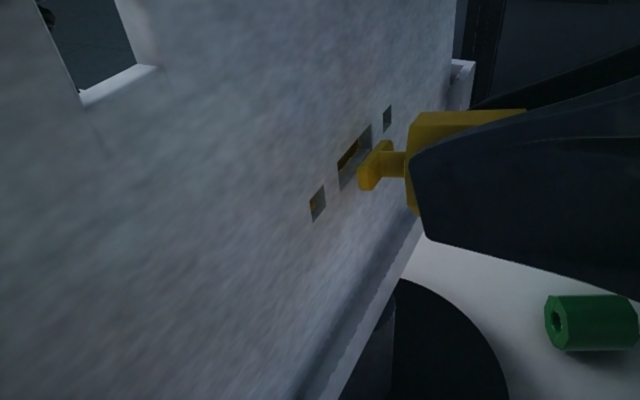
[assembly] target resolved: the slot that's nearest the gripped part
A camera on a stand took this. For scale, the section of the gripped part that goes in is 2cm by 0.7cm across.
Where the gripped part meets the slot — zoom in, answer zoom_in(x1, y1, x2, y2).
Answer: zoom_in(270, 80, 430, 240)
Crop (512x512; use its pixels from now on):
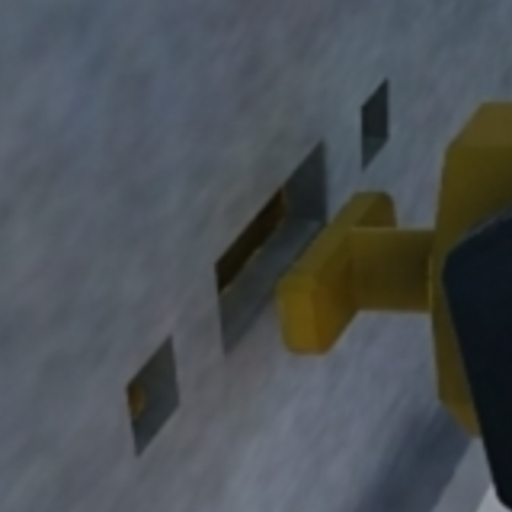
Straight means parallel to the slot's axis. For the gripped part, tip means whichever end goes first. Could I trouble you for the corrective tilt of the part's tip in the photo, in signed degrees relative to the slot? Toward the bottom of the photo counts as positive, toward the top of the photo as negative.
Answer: -10°
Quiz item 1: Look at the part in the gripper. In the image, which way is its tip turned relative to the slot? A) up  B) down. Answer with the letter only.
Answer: B
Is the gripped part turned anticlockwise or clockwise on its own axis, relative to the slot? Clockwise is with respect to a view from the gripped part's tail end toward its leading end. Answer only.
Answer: clockwise
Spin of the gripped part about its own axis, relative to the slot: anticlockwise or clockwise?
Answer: clockwise
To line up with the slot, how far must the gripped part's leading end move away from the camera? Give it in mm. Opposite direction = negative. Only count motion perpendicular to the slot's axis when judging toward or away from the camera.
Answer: 2.3
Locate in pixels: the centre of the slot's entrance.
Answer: [277, 243]
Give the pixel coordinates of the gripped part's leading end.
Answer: [316, 268]
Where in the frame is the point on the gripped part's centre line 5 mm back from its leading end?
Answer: [372, 270]
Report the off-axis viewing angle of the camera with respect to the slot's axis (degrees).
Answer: 68°
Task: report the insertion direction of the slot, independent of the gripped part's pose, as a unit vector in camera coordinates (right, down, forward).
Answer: [-0.87, -0.22, 0.43]
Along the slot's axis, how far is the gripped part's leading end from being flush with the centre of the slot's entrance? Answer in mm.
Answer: 4.9 mm
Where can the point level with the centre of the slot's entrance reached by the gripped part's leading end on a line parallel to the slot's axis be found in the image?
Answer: [264, 258]
